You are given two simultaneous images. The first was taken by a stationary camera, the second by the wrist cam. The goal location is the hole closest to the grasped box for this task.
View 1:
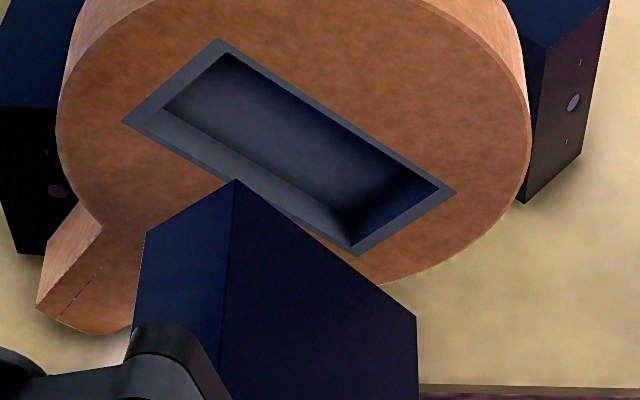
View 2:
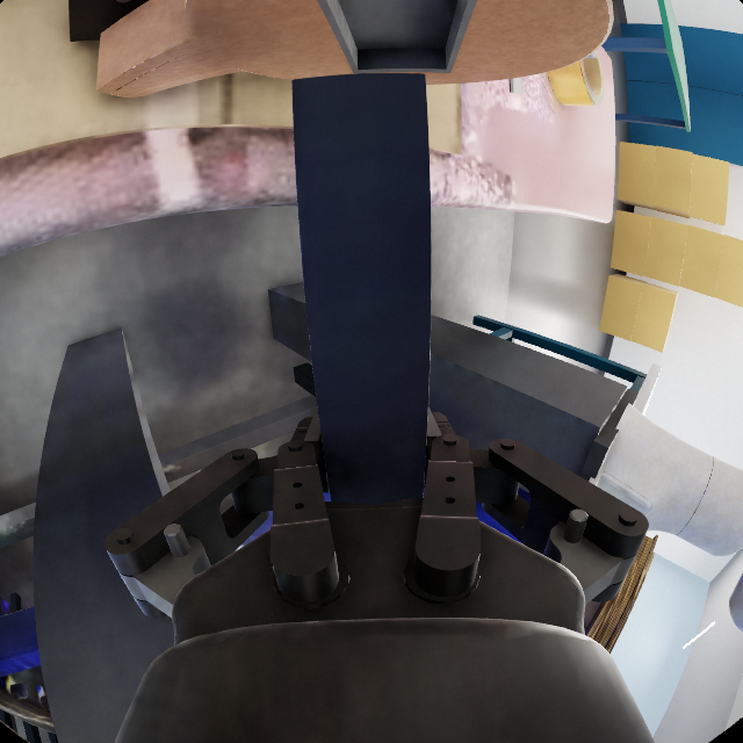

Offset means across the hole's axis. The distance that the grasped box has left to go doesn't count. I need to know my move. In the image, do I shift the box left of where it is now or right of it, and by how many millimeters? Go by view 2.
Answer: Right of it, 14 mm

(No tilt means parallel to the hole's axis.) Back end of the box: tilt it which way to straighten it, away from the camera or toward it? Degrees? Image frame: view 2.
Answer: Away from the camera, 2°

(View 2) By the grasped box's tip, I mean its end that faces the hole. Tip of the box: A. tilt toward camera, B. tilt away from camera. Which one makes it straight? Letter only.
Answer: A

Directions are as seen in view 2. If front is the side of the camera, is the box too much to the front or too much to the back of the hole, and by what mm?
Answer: Too much to the back, 12 mm.
